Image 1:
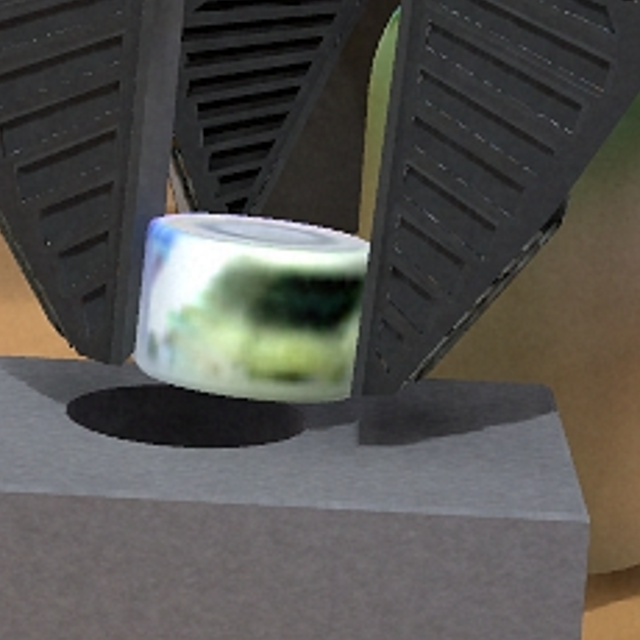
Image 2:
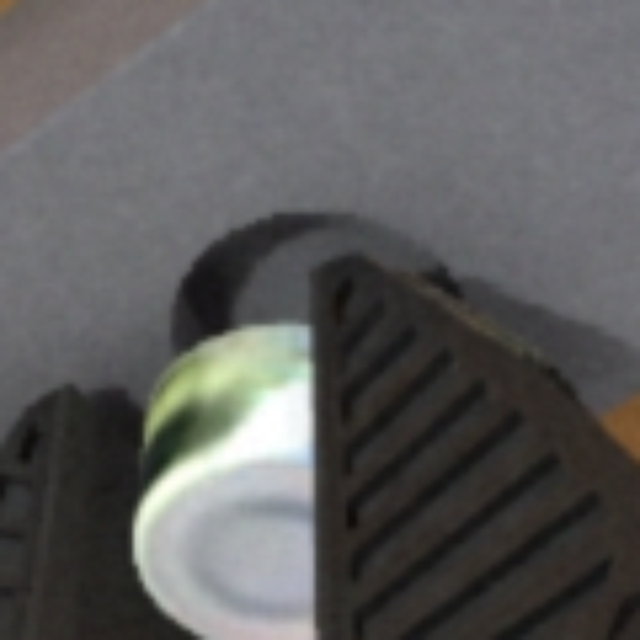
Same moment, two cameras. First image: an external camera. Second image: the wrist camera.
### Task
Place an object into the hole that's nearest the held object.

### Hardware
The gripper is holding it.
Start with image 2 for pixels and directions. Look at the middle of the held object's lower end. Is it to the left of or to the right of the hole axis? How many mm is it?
Left, 1.9 mm
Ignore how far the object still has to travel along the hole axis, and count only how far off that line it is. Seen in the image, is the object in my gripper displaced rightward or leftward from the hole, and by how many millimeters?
Leftward, 1.9 mm
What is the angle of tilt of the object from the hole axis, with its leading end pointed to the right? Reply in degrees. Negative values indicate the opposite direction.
-1
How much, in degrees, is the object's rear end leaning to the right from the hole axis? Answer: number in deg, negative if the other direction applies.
1
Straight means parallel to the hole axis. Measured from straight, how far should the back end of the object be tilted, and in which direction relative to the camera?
6°, toward the camera
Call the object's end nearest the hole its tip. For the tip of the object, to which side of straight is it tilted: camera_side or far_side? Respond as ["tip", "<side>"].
["tip", "camera_side"]
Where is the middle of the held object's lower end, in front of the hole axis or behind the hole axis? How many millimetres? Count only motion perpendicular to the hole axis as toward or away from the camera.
Behind, 6.4 mm
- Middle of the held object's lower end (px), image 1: x=246, y=381
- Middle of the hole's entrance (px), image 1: x=187, y=415
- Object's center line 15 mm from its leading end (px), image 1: x=264, y=231
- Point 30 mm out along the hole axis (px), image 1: x=204, y=116
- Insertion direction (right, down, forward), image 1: [-0.06, 0.97, 0.22]
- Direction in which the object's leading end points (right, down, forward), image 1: [-0.12, 0.98, 0.13]
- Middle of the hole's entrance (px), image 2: x=319, y=335
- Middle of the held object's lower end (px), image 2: x=291, y=420
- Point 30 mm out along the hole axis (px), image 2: x=307, y=599
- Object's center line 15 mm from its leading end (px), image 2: x=285, y=563
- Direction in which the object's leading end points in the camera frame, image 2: [0.07, -0.59, 0.80]
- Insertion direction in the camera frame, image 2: [0.08, -0.50, 0.86]
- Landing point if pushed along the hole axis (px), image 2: x=292, y=397
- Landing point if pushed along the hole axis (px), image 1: x=244, y=409
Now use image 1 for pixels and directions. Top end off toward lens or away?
away
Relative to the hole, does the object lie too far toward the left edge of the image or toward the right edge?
It lies too far toward the right edge.
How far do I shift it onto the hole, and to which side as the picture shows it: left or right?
5.6 mm to the left
